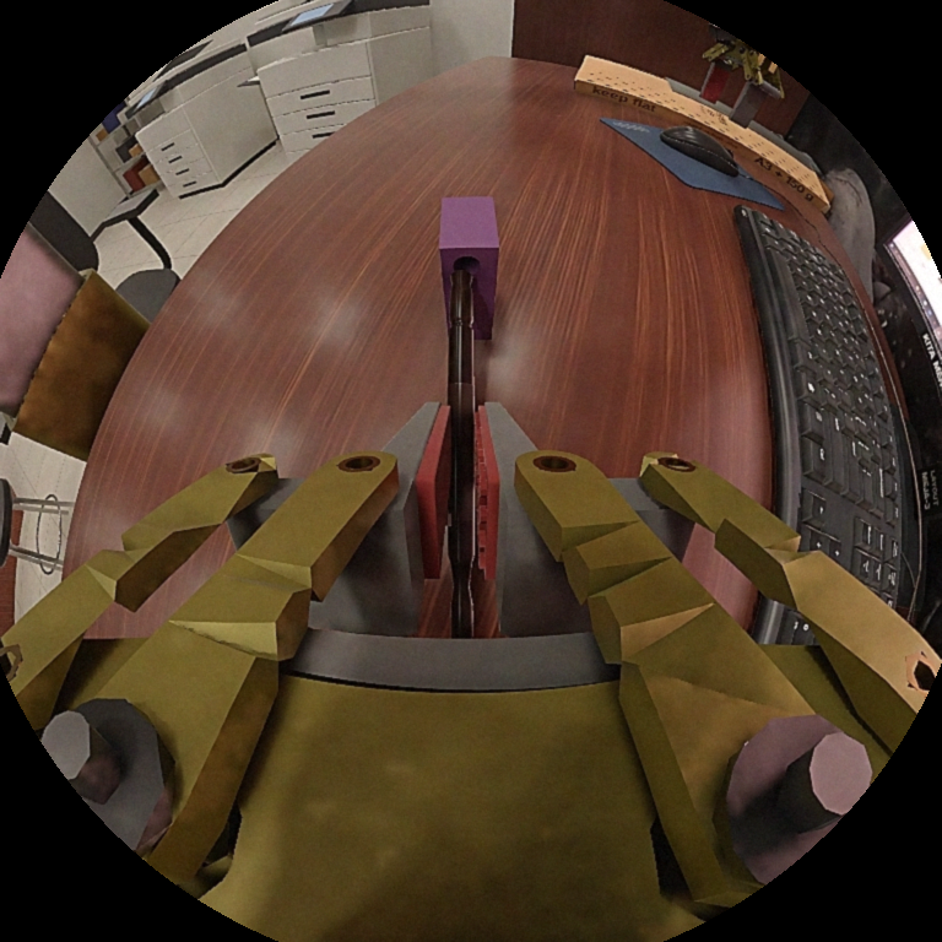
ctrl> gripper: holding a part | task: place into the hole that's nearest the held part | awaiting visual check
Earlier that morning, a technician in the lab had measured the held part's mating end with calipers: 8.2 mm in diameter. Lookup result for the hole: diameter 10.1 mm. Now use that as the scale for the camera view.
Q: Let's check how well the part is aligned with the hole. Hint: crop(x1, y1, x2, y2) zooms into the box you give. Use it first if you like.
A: crop(410, 220, 540, 350)
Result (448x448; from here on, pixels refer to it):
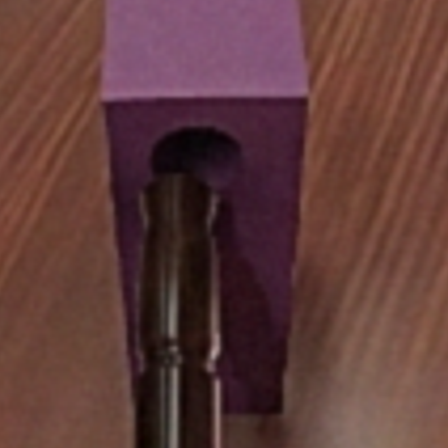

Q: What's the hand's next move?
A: Swing the part's back end 13 degrees towards the camera, pivoting on its leading end. Move the part 2.1 mm right and 3.0 mm towards the camera. Then push it straight in.
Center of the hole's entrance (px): [197, 160]
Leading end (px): [178, 189]
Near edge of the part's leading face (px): [177, 169]
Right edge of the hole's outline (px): [244, 160]
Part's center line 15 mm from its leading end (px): [177, 307]
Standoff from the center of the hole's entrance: 1.6 mm
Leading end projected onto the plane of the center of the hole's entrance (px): [178, 180]
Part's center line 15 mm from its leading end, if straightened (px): [179, 288]
